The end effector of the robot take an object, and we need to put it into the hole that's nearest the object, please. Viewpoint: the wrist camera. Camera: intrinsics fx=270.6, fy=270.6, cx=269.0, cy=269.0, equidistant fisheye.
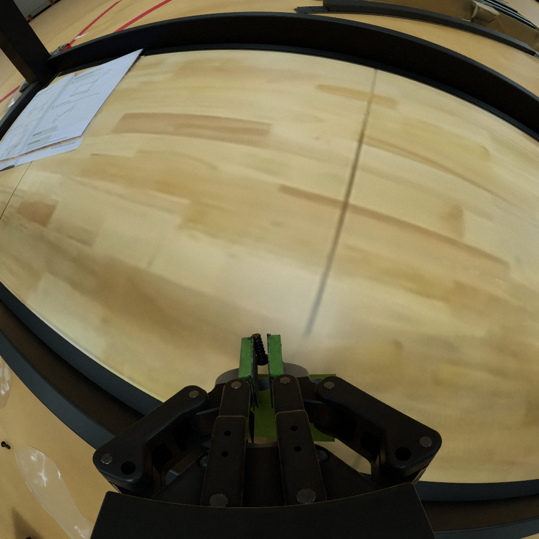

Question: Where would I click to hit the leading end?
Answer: [263, 363]
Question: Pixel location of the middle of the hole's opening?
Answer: [262, 384]
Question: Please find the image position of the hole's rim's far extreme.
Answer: [261, 378]
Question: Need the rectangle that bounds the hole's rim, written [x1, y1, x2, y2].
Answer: [252, 377, 272, 391]
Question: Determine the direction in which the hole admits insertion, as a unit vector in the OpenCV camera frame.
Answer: [0.20, 0.95, 0.26]
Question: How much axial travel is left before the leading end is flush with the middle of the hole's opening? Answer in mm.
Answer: 11.4 mm
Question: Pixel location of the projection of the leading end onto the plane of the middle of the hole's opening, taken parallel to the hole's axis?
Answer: [267, 377]
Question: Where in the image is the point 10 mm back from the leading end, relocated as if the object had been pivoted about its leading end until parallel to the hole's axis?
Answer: [259, 350]
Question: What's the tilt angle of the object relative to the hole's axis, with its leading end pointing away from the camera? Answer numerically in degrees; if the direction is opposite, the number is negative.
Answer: -6
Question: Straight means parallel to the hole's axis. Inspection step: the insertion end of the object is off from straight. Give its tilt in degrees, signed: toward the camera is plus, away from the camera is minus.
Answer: 6°
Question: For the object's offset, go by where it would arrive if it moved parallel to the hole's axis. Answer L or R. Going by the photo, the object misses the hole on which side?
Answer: R
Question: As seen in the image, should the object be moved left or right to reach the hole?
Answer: Left
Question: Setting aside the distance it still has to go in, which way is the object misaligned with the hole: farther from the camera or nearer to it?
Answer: Farther
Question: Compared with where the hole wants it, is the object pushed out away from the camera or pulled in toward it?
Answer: Pushed out
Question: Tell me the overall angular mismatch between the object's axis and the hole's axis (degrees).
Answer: 6
